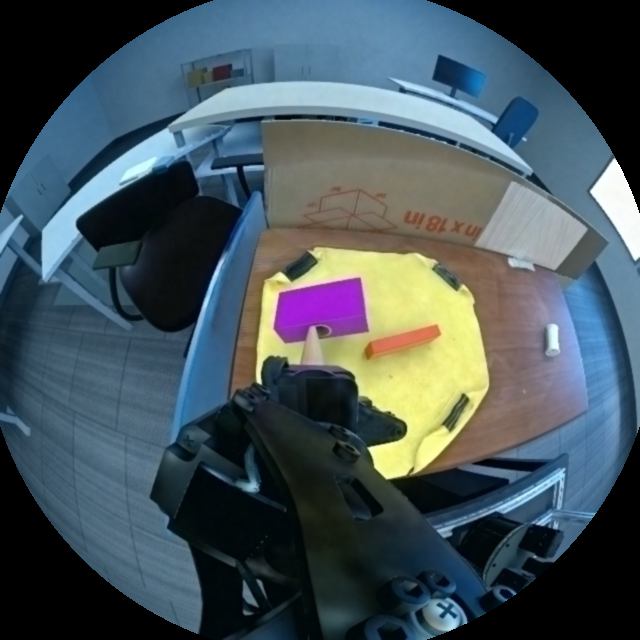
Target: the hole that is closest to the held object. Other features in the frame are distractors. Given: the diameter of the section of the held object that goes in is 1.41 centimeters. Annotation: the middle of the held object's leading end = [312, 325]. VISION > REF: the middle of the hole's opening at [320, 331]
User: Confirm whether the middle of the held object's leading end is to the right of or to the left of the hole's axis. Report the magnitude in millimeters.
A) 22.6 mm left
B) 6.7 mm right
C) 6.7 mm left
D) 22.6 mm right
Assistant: C
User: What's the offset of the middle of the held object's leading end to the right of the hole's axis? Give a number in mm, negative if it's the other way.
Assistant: -6.7
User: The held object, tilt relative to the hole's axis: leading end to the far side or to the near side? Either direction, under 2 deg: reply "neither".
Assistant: Near side
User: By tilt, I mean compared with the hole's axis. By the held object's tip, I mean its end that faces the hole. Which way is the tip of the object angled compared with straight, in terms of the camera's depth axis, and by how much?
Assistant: Toward the camera, 18°
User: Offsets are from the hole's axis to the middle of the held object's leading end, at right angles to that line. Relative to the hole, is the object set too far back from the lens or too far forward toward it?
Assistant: Too far forward toward the lens, 7.9 mm.
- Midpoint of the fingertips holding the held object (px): [311, 406]
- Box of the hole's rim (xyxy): [311, 326, 329, 335]
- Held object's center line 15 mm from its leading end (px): [312, 343]
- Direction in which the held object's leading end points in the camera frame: [0.02, -0.95, 0.32]
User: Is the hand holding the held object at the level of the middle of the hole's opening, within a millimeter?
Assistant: Yes
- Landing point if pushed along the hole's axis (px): [312, 325]
